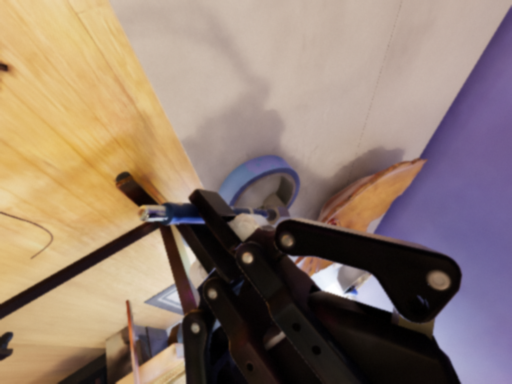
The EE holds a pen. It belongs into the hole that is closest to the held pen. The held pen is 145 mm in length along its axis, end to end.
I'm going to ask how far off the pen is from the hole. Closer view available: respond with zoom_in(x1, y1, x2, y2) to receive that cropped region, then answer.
zoom_in(230, 150, 330, 250)
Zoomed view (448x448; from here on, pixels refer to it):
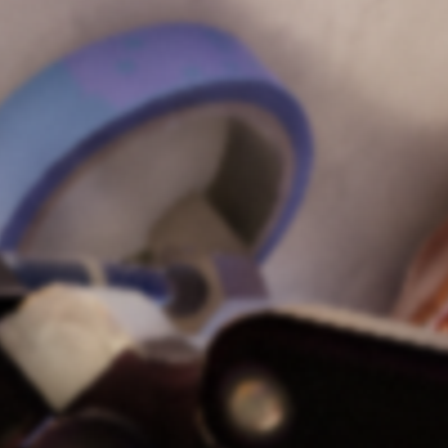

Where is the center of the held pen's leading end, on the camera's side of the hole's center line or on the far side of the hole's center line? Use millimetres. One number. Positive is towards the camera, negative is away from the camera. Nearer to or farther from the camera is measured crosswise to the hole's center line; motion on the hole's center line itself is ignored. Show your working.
Leading end at [171, 289], hole at [180, 290]
Gap along the axis ≈ 1.5 mm
Pushed straight in, it lands at [173, 289]
Its miss has a component of 7.0 px away from the camera
Scale that way ≈ 4.12 px/mm
Offset = 7.0 / 4.12 = 1.7 mm
Answer: -1.7

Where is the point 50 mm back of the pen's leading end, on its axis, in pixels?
[77, 288]

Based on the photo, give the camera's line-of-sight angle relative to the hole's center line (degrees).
19 degrees

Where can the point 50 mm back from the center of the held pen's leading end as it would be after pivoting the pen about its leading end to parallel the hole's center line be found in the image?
[78, 288]
